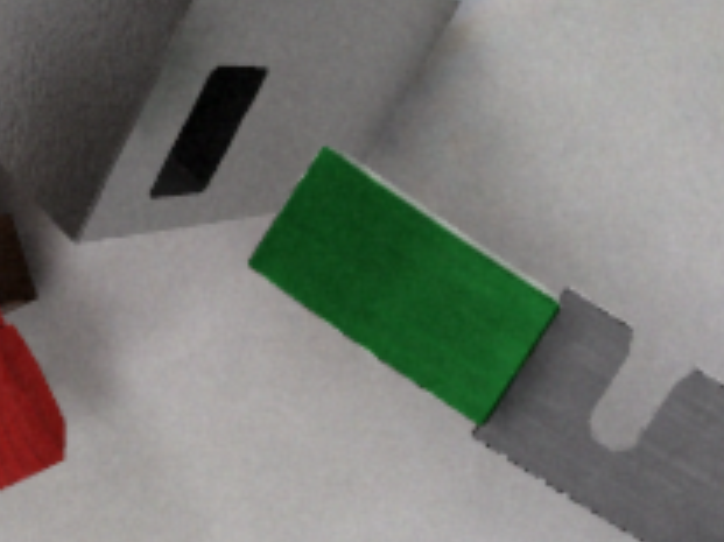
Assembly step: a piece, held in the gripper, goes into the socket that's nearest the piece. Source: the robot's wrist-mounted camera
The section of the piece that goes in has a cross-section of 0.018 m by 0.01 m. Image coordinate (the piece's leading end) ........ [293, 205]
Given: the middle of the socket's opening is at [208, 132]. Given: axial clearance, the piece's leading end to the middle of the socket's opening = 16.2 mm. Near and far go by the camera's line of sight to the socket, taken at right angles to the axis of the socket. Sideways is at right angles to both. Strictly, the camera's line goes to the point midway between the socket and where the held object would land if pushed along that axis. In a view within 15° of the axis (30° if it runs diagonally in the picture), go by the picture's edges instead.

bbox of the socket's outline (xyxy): [146, 64, 271, 199]
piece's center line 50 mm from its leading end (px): [630, 429]
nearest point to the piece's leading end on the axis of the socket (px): [293, 207]
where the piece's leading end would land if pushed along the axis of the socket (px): [208, 130]

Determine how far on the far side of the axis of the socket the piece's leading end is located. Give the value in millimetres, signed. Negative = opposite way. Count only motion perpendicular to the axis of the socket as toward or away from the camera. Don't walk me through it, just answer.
-0.4

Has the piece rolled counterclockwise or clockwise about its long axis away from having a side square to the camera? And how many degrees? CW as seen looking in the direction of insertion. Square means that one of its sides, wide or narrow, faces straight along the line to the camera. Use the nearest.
counterclockwise, 8°

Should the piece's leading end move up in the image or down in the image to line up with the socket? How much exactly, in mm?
down, 0.2 mm

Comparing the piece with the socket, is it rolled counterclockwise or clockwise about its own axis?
clockwise

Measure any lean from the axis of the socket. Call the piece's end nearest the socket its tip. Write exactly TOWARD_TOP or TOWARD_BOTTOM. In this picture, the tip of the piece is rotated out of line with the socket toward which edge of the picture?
TOWARD_BOTTOM

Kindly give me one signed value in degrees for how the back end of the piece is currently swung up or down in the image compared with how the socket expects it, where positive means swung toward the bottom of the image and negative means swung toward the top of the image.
-5°

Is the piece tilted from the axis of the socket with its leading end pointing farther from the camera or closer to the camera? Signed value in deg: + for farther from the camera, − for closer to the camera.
-9

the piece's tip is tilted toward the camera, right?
yes
